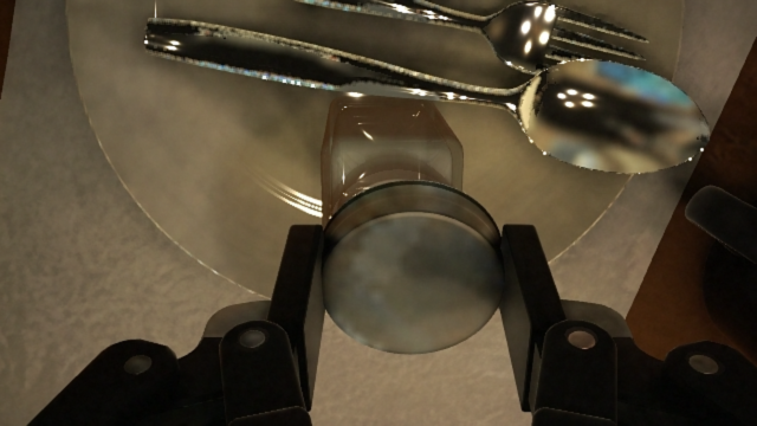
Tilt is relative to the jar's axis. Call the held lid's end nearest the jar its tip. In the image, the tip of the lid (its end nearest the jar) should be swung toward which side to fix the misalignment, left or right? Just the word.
left

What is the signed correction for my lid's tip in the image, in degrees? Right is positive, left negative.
-5°

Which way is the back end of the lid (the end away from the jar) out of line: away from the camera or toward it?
Away from the camera

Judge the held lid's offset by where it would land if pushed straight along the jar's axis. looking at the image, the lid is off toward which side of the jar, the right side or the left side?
the right side

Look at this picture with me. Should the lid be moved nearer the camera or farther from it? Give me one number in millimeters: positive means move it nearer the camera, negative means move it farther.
-2 mm

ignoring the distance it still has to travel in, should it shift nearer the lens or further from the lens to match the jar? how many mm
further from the lens, 2 mm

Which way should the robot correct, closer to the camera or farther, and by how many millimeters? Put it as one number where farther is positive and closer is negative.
+2 mm
